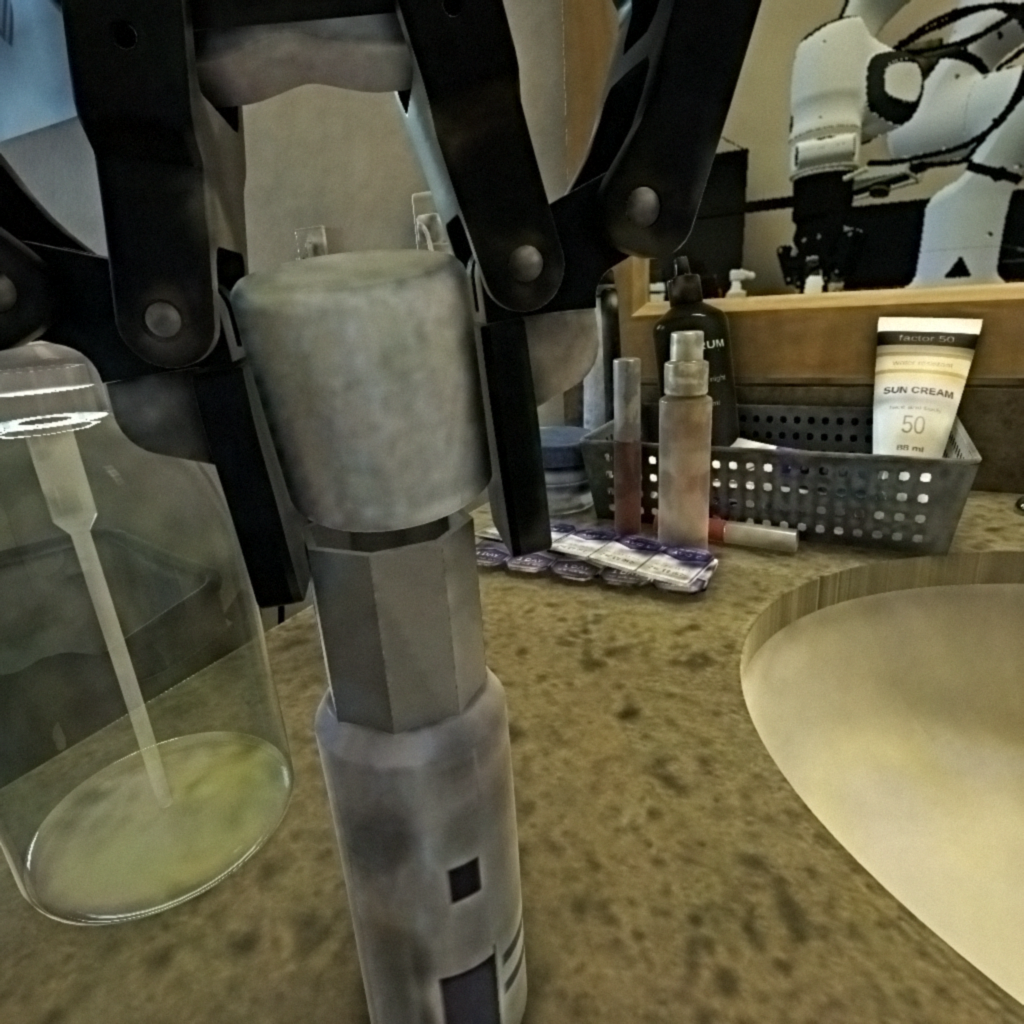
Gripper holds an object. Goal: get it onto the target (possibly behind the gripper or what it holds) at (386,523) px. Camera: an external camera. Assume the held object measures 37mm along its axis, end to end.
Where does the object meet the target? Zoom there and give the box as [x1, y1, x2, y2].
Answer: [190, 180, 590, 580]
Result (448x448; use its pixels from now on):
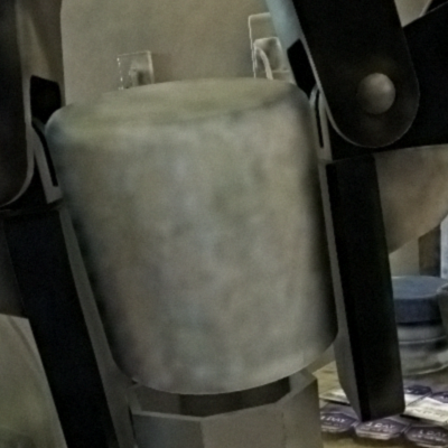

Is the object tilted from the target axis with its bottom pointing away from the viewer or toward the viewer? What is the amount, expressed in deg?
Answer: away, 12°

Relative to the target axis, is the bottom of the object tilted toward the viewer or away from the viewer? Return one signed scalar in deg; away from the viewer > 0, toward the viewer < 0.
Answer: 12

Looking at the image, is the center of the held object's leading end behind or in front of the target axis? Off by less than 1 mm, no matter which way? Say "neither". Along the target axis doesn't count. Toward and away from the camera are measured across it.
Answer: behind

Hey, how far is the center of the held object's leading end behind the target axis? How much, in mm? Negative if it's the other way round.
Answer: 3

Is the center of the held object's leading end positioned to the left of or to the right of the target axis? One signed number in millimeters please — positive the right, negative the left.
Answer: 2

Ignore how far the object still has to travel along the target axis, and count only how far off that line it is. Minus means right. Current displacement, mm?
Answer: -2 mm

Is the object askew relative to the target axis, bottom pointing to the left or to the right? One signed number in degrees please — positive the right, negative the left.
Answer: 4
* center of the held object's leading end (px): (230, 340)
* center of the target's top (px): (220, 384)
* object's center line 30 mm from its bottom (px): (192, 147)
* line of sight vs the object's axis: 63°
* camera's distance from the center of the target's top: 11.4 cm
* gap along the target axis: 6 mm
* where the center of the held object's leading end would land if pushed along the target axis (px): (234, 376)
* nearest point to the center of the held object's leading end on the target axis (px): (215, 347)
